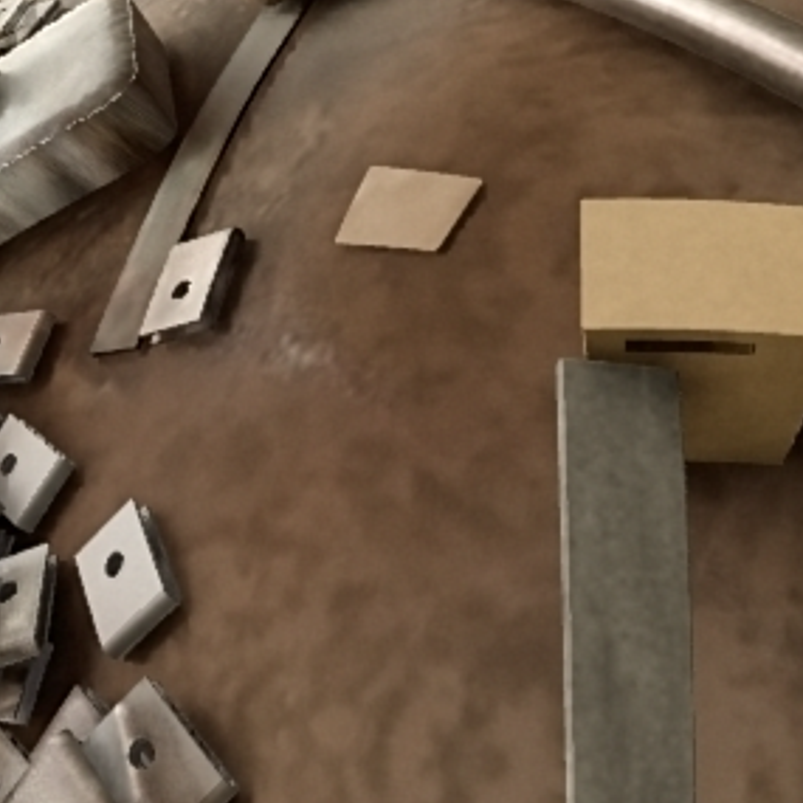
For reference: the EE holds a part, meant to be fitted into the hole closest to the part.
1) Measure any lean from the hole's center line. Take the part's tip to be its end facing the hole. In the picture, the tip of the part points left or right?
left
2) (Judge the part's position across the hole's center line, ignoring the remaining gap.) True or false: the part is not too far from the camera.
False
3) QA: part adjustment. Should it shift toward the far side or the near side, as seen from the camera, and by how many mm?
Near side, 5.1 mm
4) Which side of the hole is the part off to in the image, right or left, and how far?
Left, 14.3 mm
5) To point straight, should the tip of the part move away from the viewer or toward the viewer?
away
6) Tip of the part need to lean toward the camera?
No
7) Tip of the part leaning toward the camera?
Yes
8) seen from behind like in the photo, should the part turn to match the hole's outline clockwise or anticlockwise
anticlockwise
